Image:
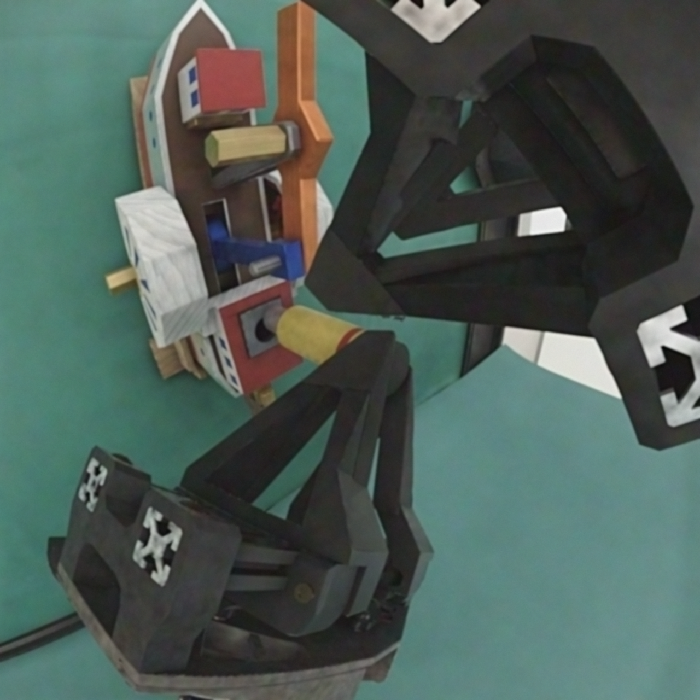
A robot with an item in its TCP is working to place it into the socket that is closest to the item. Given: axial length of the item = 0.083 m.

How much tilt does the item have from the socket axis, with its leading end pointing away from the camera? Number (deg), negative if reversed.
1.2

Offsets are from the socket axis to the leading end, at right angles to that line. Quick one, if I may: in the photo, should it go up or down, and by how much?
Down, 7 mm
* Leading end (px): (272,317)
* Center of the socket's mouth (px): (266,329)
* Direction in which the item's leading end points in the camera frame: [-0.70, -0.30, 0.65]

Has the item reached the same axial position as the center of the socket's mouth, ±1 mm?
Yes
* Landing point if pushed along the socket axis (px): (271,316)
